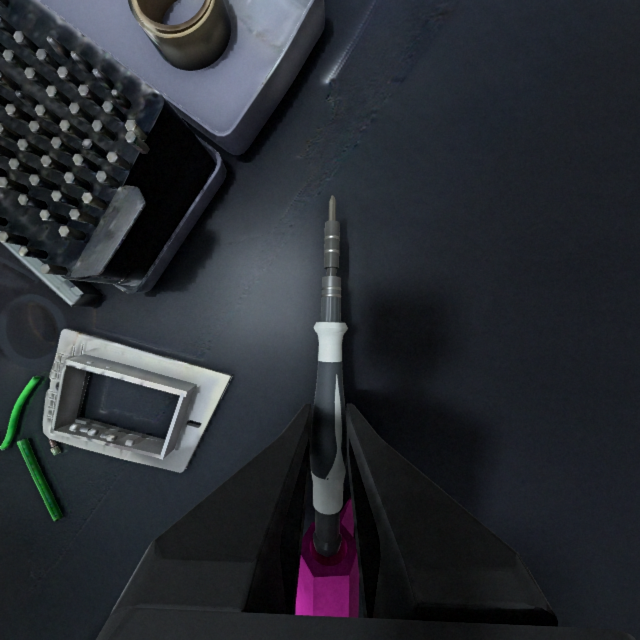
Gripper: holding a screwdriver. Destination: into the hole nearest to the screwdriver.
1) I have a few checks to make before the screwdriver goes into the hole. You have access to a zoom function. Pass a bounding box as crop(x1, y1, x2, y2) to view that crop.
crop(230, 410, 410, 590)
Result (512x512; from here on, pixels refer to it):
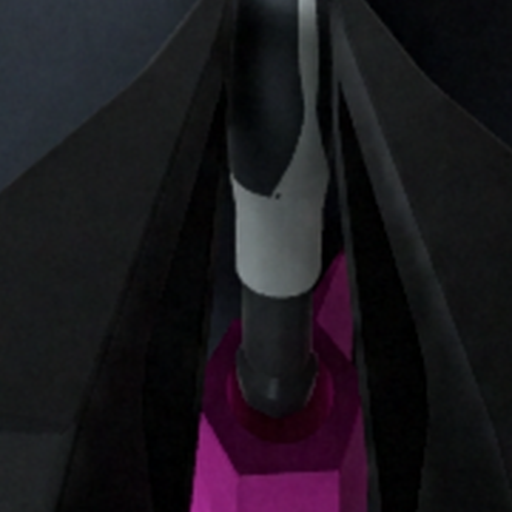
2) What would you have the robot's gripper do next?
Tilt the screwdriver's rear end 4 degrees to the near side, pivoting on its leading end. Then slide it straight in.
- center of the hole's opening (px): (279, 386)
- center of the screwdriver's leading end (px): (276, 381)
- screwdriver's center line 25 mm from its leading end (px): (278, 223)
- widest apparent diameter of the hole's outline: 109 px
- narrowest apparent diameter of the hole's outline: 103 px
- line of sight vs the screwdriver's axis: 48 degrees
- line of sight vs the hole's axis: 44 degrees
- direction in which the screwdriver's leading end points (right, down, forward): [-0.02, 1.00, -0.03]
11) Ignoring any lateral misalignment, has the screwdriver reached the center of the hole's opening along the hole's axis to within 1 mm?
yes
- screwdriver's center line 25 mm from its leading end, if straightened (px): (278, 231)
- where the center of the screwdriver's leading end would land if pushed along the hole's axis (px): (276, 385)
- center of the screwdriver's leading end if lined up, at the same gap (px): (280, 383)
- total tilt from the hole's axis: 4 degrees
